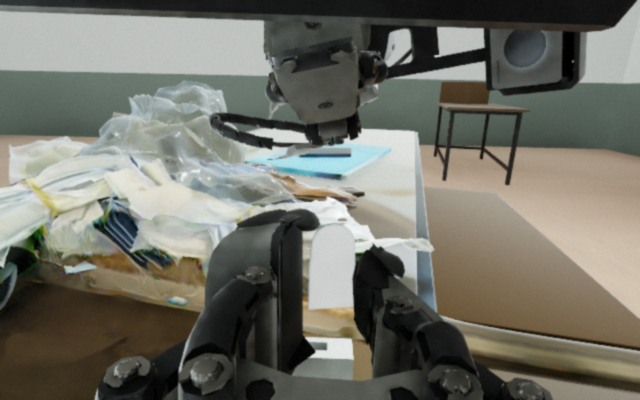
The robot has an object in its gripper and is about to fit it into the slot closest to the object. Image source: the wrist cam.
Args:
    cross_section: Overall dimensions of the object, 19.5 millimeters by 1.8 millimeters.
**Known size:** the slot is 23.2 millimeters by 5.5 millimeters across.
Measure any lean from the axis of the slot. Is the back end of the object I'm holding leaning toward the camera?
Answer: No.
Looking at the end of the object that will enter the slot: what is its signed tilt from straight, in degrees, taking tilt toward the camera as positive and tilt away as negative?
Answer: 3°
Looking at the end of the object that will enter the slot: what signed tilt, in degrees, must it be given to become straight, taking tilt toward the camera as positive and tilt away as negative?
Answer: -3°
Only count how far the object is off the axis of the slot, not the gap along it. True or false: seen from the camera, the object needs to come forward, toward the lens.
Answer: False
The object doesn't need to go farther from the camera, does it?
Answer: Yes, it does.
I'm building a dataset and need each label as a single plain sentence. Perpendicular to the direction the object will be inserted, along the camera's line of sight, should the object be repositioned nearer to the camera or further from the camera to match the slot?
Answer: It should be repositioned further from the camera.
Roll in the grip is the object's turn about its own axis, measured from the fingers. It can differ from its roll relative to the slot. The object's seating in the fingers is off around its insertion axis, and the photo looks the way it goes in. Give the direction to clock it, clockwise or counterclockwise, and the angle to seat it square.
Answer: clockwise, 11°
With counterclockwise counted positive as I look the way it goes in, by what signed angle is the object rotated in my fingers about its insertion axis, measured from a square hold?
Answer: 11°
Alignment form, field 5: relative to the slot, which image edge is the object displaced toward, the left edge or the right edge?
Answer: Right edge
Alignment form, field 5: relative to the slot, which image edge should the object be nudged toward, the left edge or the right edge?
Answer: Left edge
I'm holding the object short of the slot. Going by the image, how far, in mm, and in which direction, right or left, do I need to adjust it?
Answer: 12.1 mm, left
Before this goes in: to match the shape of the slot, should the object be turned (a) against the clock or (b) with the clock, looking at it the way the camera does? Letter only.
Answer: b
